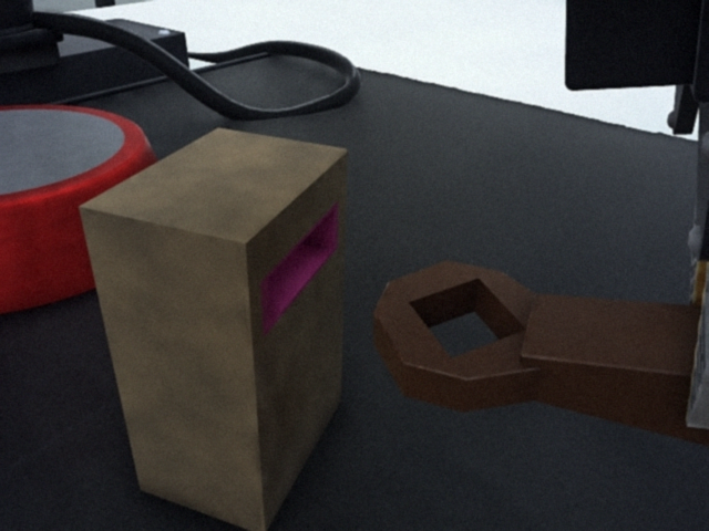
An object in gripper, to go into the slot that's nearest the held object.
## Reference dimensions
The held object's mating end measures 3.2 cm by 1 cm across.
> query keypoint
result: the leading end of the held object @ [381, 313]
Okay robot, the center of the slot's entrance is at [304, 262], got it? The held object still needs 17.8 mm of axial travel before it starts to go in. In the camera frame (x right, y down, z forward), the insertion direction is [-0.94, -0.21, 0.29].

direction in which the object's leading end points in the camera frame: [-0.94, -0.20, 0.29]
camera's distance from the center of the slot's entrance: 13.5 cm
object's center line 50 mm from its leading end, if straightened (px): [628, 372]
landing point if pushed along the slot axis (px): [305, 294]

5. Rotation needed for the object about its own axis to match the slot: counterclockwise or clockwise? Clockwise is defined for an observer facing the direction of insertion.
clockwise

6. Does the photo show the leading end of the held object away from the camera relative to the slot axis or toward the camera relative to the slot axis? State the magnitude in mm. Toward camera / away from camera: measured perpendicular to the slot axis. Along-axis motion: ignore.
away, 5.1 mm

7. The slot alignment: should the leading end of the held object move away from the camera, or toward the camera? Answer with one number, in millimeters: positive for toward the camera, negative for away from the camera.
5.1
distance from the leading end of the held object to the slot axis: 8.5 mm
